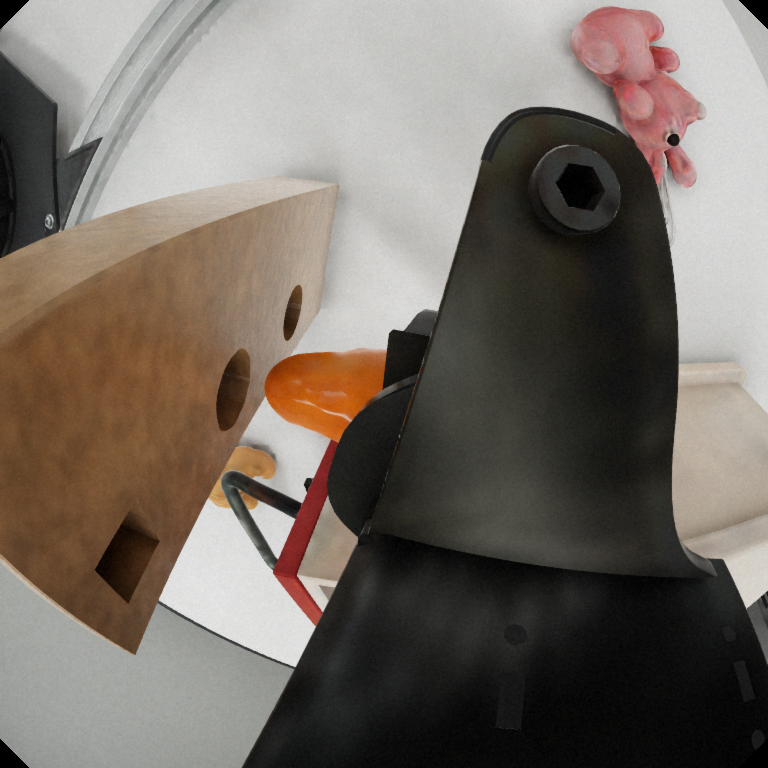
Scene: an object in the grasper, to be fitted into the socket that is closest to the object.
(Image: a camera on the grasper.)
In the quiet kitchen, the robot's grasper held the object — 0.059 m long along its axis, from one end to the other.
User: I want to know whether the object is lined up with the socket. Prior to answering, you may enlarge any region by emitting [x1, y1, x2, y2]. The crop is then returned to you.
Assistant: [120, 240, 380, 500]
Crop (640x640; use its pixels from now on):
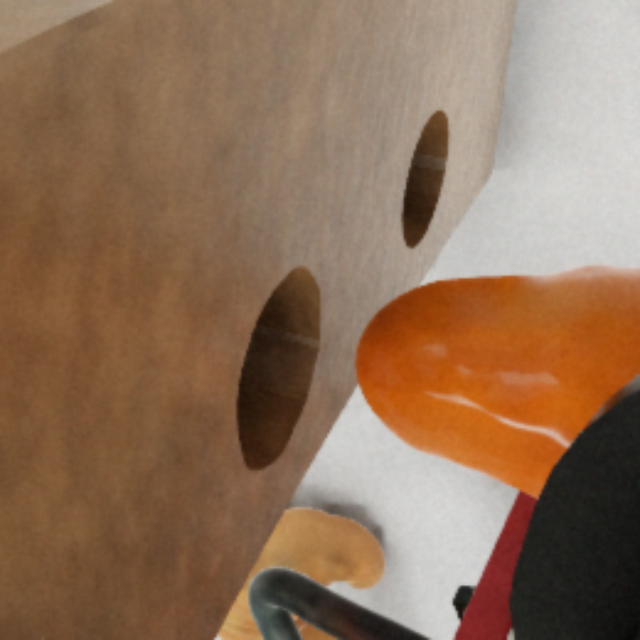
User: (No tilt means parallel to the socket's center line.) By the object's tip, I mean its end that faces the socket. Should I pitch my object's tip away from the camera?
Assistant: Yes.
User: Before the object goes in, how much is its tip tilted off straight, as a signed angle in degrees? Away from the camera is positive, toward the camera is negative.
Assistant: -9°
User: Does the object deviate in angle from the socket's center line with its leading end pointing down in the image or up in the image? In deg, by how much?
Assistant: 4° down
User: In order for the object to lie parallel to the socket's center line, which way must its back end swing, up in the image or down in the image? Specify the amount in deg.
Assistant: 4° down
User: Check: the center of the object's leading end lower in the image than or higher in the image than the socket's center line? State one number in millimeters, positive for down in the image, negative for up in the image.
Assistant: -3
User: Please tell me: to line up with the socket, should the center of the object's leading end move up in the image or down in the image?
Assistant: Down
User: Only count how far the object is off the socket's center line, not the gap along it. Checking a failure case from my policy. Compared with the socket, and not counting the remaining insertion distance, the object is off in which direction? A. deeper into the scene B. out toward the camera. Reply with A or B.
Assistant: A
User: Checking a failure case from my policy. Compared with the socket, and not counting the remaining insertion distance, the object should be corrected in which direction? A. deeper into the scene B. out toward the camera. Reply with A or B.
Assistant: B
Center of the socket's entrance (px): (281, 369)
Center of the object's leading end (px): (356, 351)
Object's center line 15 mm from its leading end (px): (515, 379)
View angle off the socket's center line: 69°
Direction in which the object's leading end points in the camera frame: [-0.97, -0.17, -0.19]
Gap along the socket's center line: 6 mm
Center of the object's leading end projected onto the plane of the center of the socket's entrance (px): (295, 336)
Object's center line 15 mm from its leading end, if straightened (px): (512, 389)
